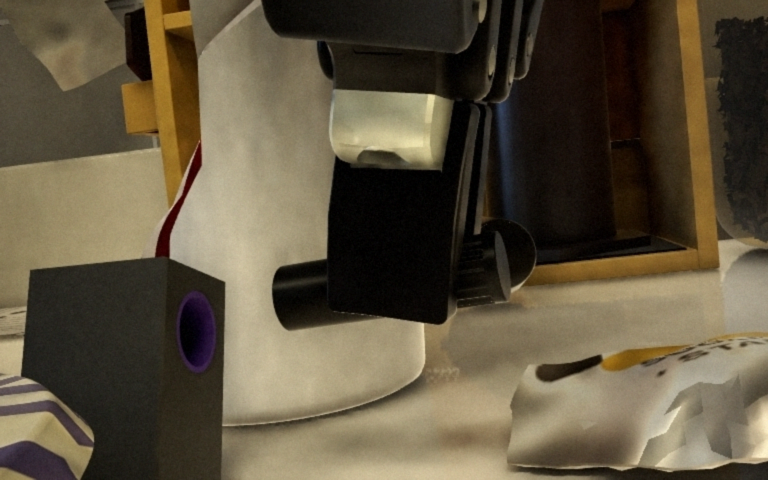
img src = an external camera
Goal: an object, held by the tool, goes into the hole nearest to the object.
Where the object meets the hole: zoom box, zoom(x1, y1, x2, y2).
zoom(160, 70, 570, 480)
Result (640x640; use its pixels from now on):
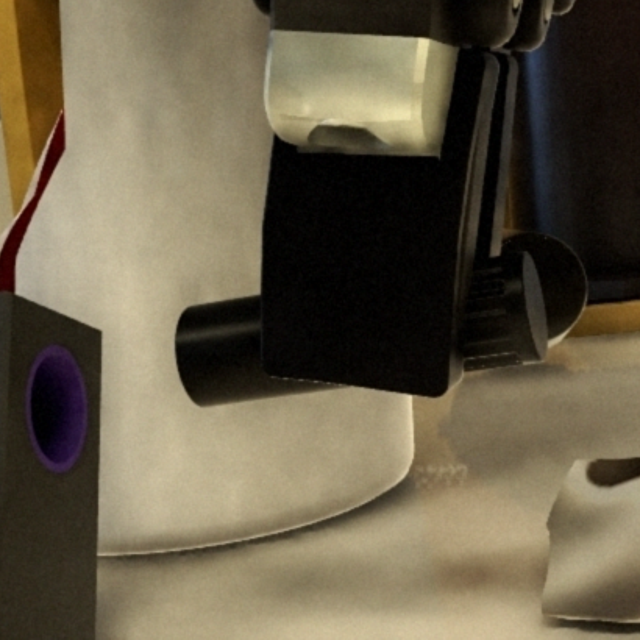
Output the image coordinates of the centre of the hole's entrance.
[58, 408]
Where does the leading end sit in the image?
[197, 356]
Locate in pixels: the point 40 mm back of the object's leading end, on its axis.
[518, 308]
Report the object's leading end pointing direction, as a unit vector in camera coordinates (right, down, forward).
[-0.94, 0.16, 0.30]
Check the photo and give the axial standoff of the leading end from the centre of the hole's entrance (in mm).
16.3 mm
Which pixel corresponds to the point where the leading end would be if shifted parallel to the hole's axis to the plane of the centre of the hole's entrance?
[76, 366]
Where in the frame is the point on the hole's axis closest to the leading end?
[183, 398]
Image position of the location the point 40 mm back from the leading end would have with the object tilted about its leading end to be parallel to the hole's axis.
[524, 329]
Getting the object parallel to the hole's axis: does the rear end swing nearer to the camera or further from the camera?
Further
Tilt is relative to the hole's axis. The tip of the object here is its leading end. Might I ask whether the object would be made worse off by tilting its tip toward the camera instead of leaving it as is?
No
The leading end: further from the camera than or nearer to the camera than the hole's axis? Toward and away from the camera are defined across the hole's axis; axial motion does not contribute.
Further
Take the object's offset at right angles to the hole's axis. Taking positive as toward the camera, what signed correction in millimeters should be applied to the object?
+5.4 mm
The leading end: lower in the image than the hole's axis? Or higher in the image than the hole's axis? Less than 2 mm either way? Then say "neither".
Higher
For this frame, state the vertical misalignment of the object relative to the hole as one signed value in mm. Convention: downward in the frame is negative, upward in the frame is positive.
+4.9 mm
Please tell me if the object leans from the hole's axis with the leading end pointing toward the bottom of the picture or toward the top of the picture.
Down
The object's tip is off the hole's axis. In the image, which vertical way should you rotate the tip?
Up
